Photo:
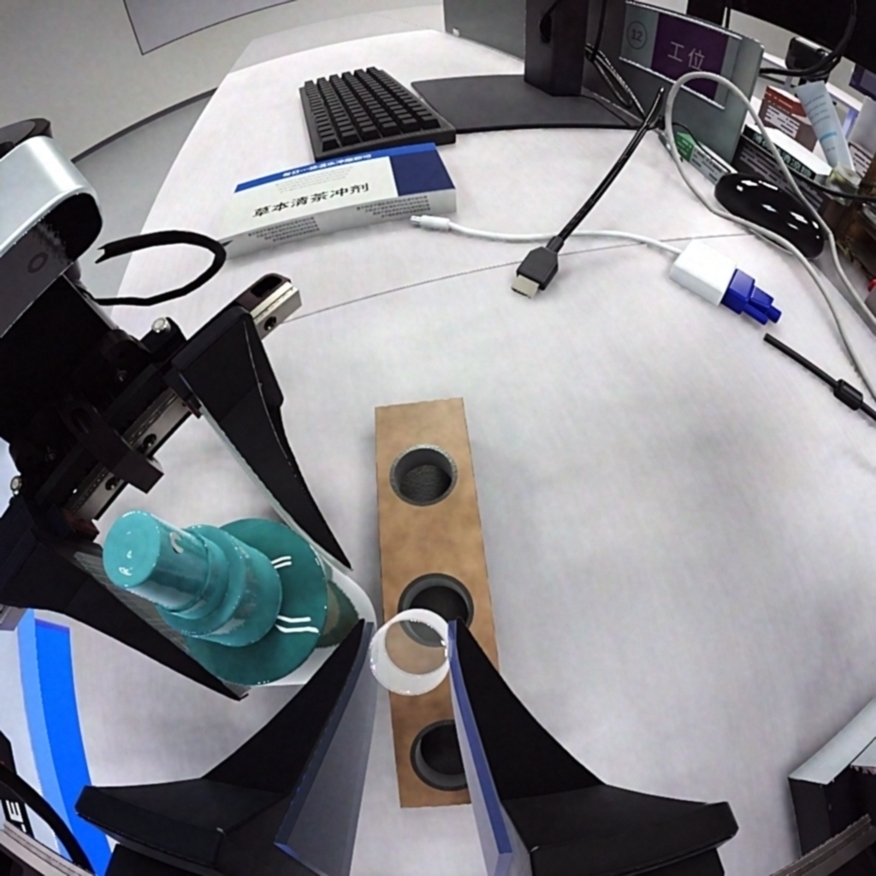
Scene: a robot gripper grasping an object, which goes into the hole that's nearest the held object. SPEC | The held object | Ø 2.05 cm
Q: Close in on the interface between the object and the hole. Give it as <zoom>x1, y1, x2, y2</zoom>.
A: <zoom>270, 510, 520, 760</zoom>
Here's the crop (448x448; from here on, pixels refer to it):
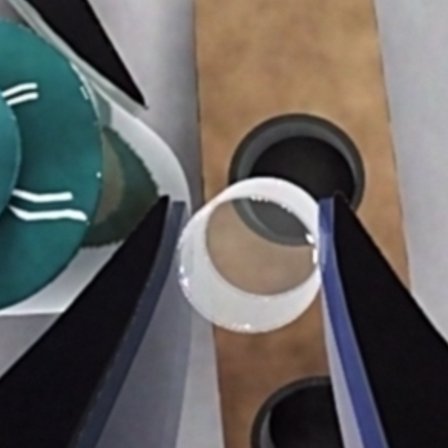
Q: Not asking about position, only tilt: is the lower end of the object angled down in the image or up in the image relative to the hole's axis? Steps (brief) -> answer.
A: Lower end at (264, 239)
20 mm back along its center line: (252, 258)
If it were straight, that would be at (249, 233)
The difference has a component of 24.6 px down in the image
At about 7.07 px/mm, that's 24.6 / 7.07 = 3.5 mm
Its top leans asin(3.5 / 20) = 10° that way, so its lower end points up in the image
Answer: up
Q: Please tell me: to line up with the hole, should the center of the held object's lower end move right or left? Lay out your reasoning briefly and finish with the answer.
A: Lower end at (264, 239), hole at (296, 179)
Gap along the axis ≈ 15.2 mm
Pushed straight in, it lands at (273, 242)
Its miss has a component of 22.5 px left
Scale that way ≈ 5.52 px/mm
Offset = 22.5 / 5.52 = 4.1 mm
Answer: right
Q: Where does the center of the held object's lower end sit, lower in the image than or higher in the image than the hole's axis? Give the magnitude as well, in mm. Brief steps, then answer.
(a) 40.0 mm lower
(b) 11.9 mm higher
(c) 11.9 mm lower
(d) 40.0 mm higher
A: Lower end at (264, 239), hole at (296, 179)
Gap along the axis ≈ 15.2 mm
Pushed straight in, it lands at (273, 242)
Its miss has a component of 63.4 px down in the image
Scale that way ≈ 5.35 px/mm
Offset = 63.4 / 5.35 = 11.9 mm
Answer: c
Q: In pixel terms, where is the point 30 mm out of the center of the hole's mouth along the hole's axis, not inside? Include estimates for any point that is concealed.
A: (282, 156)
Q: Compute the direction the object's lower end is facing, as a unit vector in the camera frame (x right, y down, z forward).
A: [0.04, 0.33, 0.94]
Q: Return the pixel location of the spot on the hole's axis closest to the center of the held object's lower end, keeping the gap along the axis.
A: (290, 168)
